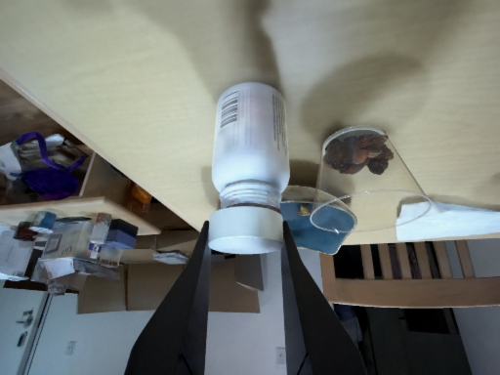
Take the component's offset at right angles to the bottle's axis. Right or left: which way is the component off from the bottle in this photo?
It's off to the left.
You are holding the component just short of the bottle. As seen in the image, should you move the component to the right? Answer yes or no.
Yes
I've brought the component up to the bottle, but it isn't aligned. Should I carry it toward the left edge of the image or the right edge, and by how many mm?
The right edge, 2.9 mm
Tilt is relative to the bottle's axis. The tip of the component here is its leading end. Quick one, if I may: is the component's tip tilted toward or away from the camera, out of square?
Toward
